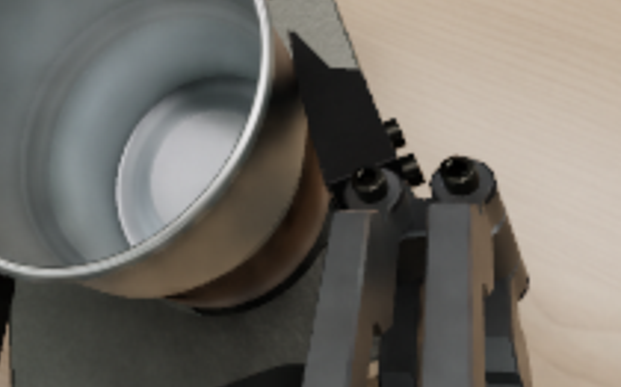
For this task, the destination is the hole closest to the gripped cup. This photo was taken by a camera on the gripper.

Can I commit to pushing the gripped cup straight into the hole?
Yes. It's lined up and straight, so push it straight in.
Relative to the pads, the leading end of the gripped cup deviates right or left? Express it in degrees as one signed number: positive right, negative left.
1
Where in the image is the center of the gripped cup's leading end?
(215, 177)
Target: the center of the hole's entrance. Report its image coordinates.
(218, 177)
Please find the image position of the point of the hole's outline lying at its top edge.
(218, 63)
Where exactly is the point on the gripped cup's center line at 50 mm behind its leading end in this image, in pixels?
(148, 121)
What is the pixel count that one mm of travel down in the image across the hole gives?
3.5
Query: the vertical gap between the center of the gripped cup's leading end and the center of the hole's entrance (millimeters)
2 mm
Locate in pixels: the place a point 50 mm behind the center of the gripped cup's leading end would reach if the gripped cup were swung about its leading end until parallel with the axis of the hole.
(148, 120)
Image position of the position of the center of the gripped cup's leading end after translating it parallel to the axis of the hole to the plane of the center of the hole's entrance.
(218, 179)
